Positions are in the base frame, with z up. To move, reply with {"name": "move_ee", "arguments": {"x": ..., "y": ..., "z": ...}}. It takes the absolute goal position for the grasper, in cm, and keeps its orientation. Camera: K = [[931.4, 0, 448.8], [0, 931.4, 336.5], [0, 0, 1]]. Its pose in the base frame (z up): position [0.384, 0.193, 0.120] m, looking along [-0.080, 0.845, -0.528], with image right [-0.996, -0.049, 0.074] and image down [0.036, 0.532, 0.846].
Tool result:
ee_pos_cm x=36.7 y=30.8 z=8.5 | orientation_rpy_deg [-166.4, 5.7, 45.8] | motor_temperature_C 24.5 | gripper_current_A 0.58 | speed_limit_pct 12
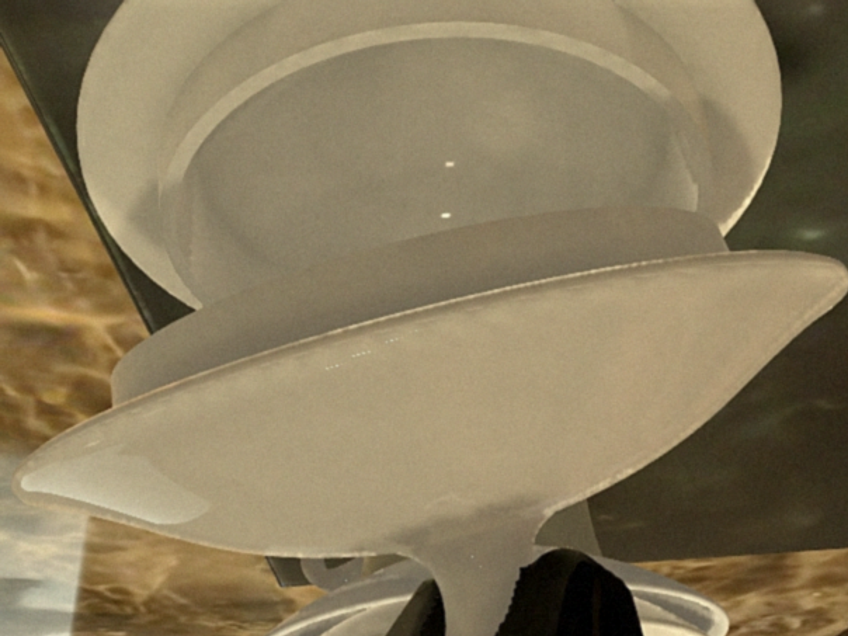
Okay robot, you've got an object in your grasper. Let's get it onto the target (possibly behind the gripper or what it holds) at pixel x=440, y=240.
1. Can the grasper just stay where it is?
{"name": "move_ee", "arguments": {"x": 36.7, "y": 30.8, "z": 8.5}}

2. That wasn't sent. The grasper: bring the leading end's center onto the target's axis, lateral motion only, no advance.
{"name": "move_ee", "arguments": {"x": 36.4, "y": 31.2, "z": 8.5}}
